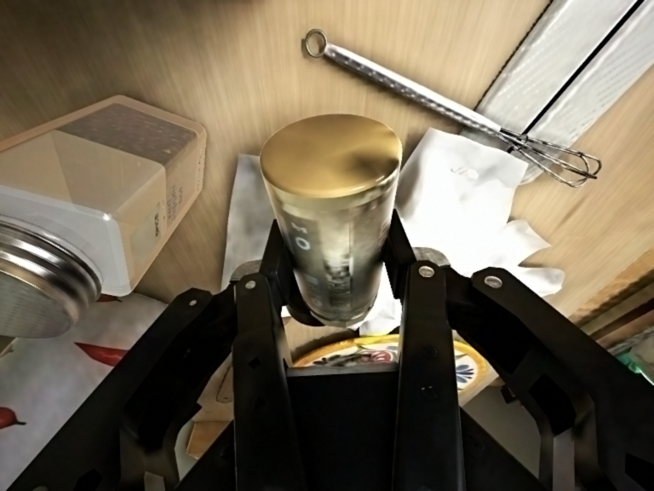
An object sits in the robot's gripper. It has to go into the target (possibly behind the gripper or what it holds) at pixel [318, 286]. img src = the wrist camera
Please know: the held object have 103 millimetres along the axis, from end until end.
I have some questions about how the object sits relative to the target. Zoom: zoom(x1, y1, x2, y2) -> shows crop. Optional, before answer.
zoom(220, 40, 560, 380)
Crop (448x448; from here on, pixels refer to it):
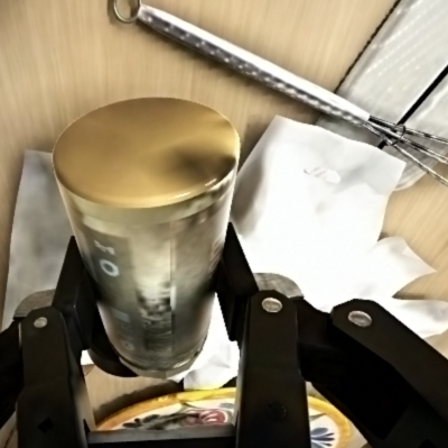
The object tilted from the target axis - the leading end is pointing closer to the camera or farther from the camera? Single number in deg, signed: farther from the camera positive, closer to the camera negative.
13
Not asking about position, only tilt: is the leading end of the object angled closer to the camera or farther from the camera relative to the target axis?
farther
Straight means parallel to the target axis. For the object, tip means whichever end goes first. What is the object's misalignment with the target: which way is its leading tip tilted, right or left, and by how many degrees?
Right, 4 degrees
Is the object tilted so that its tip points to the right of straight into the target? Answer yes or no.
yes
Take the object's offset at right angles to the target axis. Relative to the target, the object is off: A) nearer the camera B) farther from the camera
A
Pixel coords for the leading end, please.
[158, 334]
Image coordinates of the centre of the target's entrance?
[129, 324]
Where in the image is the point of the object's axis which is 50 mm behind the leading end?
[153, 271]
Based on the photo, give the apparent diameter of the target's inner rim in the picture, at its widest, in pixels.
84 px
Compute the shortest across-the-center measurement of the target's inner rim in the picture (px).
63 px
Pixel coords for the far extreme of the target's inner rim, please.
[130, 295]
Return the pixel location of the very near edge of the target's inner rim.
[128, 359]
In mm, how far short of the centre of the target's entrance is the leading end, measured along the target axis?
11 mm
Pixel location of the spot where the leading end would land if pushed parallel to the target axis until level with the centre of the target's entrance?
[157, 348]
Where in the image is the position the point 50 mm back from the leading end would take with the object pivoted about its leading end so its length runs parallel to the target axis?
[160, 251]
